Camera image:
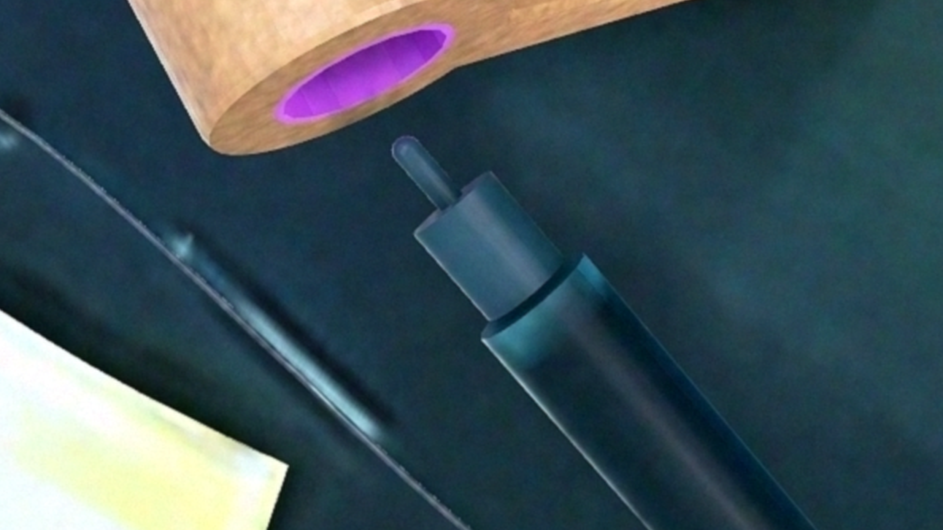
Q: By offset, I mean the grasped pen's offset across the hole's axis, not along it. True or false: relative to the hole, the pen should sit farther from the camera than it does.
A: False
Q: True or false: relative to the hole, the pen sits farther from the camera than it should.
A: True
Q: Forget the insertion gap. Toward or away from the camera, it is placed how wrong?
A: Too far away from the camera
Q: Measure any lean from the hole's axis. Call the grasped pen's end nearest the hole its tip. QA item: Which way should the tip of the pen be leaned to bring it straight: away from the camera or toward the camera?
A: The tip should be leaned 14° away from the camera.
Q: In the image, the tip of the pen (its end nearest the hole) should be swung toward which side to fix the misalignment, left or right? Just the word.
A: right
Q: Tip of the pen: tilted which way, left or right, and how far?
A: 13° to the left
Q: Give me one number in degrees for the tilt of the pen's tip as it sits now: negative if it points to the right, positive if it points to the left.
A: +13°
